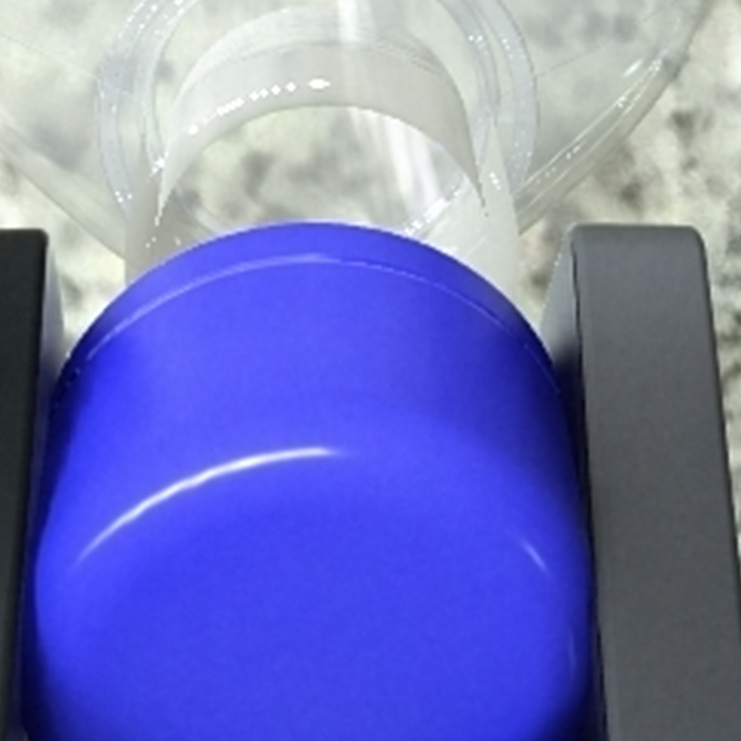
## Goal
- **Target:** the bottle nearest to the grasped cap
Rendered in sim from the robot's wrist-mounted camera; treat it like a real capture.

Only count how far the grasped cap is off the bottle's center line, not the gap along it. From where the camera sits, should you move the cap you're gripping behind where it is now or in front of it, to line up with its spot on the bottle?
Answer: In front
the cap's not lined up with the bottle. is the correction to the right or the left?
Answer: to the right
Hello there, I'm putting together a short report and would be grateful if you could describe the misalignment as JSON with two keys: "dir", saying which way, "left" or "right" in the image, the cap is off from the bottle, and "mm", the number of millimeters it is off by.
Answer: {"dir": "left", "mm": 1}
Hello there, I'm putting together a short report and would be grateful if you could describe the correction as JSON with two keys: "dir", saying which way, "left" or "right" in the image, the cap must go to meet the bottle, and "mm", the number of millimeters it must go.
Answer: {"dir": "right", "mm": 1}
